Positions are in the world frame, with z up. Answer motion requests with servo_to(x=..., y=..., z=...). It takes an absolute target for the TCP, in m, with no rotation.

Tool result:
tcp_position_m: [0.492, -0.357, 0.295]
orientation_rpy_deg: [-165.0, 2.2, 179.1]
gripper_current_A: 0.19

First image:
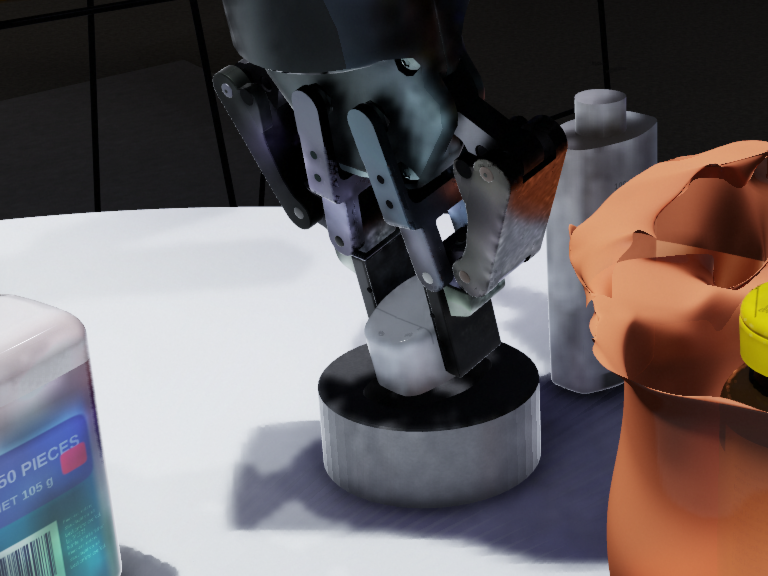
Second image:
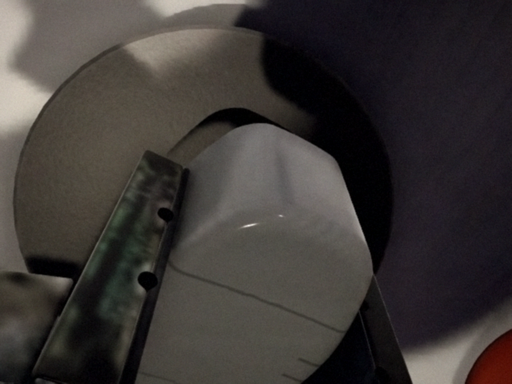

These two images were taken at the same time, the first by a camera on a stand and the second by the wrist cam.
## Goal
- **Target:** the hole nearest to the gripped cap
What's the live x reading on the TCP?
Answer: 0.492 m
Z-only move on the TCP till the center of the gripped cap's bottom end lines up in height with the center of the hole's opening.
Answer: servo_to(x=0.492, y=-0.357, z=0.286)
